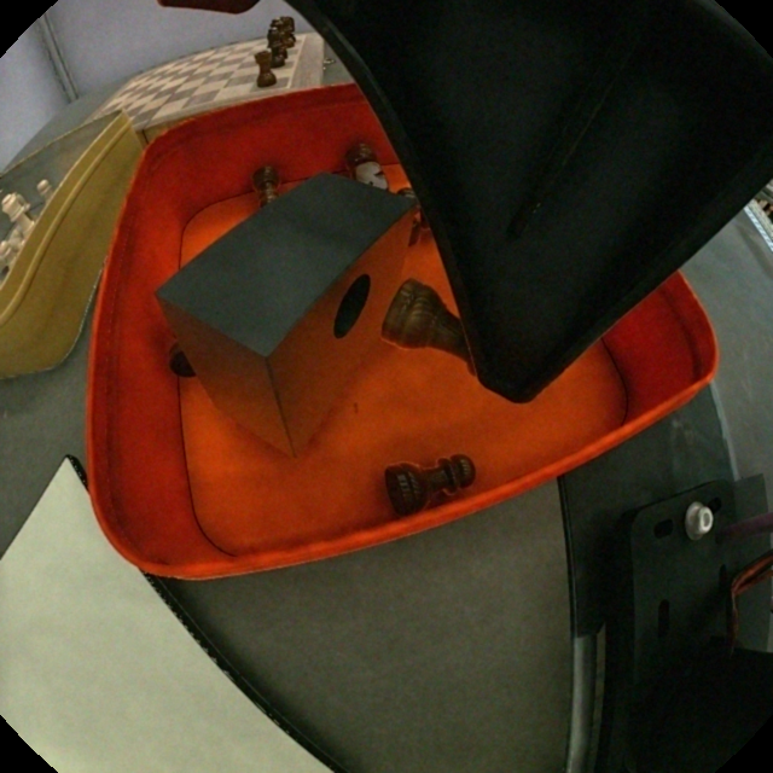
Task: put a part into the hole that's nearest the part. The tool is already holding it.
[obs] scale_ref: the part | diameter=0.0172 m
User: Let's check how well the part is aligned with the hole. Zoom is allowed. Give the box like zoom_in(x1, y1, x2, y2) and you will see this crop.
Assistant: zoom_in(300, 160, 520, 380)
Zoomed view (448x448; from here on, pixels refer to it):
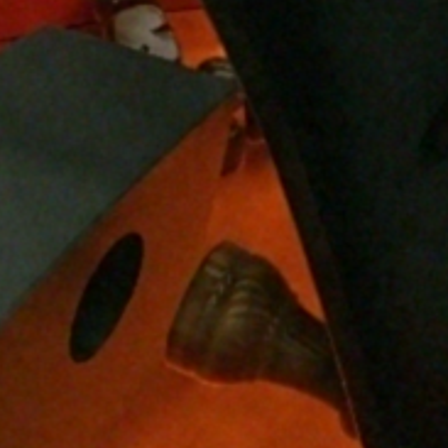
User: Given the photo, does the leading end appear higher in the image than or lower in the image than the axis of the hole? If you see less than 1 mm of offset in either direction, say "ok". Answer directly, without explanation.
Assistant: higher
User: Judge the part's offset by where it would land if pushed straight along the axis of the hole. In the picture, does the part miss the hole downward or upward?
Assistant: It misses upward in the picture.
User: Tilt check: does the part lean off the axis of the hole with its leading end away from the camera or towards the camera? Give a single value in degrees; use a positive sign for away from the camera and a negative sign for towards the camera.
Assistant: 0
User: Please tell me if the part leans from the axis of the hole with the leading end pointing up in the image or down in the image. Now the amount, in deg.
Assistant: 0°
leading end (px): (196, 301)
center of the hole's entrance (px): (108, 298)
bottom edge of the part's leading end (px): (165, 364)
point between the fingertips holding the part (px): (362, 386)
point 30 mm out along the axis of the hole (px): (325, 403)
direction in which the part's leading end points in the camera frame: [-0.88, -0.46, 0.13]
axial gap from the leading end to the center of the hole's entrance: 10 mm
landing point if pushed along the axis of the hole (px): (122, 267)
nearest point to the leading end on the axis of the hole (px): (181, 332)
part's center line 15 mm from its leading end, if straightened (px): (307, 355)
